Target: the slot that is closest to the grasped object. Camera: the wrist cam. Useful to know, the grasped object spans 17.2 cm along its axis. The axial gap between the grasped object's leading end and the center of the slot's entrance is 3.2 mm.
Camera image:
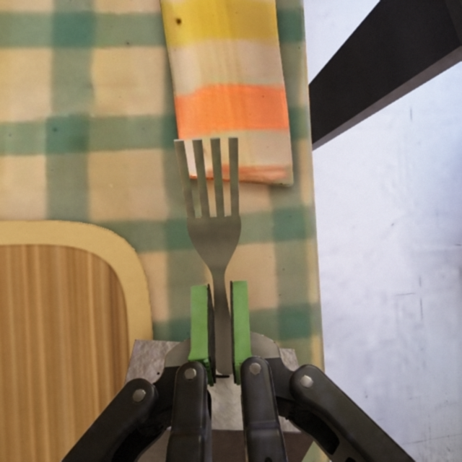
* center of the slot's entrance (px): x=218, y=376
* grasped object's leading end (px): x=227, y=374
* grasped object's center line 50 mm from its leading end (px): x=224, y=335
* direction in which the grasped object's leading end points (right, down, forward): [0.03, 0.76, 0.65]
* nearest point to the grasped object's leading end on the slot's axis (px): x=218, y=373
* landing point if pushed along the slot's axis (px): x=226, y=377
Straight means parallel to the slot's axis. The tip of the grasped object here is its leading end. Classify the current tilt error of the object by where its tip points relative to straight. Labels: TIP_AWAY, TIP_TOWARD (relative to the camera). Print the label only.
TIP_AWAY
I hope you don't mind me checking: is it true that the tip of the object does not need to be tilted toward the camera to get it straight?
No
